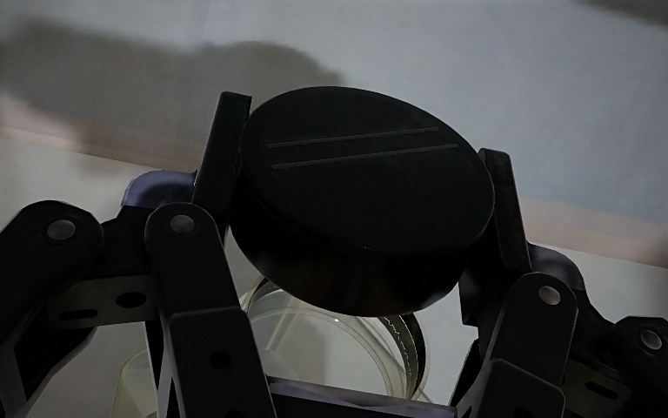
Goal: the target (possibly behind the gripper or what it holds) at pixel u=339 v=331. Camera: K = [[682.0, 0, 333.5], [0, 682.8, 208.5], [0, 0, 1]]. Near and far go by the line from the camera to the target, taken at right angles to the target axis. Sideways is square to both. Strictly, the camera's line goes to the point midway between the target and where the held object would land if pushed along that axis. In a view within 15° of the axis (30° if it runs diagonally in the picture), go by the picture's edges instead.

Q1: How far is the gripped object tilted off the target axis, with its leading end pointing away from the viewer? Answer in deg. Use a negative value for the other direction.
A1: -2
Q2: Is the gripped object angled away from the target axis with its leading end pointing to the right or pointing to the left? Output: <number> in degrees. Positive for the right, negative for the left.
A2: +7
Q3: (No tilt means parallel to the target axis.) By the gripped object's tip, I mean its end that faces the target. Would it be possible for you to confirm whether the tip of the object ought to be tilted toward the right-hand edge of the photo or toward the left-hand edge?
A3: It ought to be tilted toward the left-hand edge.
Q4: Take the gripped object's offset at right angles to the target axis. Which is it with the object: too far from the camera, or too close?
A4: Too far from the camera, 7.0 mm.
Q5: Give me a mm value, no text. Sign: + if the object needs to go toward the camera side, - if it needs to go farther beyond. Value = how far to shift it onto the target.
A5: 7.0
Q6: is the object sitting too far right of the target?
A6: no
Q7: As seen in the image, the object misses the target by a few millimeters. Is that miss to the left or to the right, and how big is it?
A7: To the left, 10.4 mm
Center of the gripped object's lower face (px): (348, 223)
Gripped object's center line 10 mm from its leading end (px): (359, 190)
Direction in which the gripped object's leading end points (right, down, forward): [-0.23, 0.74, 0.64]
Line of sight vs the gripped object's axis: 49 degrees
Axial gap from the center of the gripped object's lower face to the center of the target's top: 26.7 mm
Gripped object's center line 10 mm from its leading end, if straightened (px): (364, 193)
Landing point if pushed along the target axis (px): (313, 292)
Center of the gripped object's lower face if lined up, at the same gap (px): (379, 265)
